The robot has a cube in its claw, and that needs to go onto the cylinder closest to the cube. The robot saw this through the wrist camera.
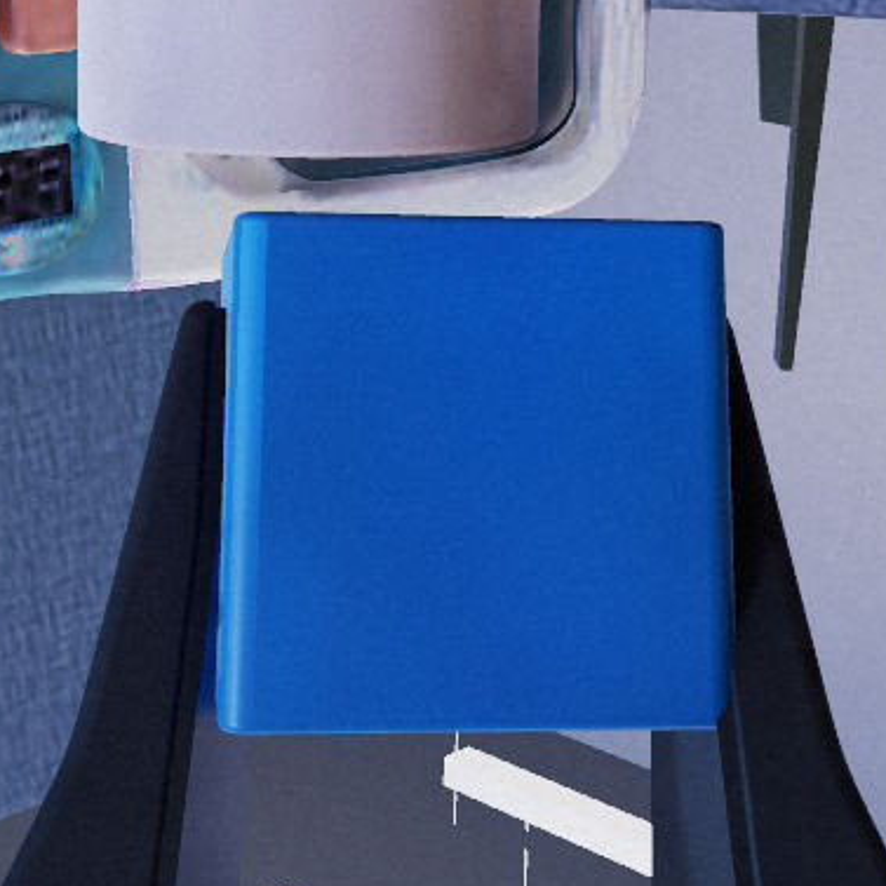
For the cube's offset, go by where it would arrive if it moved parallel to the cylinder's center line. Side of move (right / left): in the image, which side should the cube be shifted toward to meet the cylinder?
Left

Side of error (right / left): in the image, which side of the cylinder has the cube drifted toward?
Right

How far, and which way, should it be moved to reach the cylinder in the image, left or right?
9 mm left

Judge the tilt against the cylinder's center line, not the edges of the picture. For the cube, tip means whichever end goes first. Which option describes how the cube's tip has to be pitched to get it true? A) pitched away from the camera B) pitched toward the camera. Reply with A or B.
B

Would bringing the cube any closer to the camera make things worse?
No

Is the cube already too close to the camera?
No

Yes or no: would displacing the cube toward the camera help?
Yes
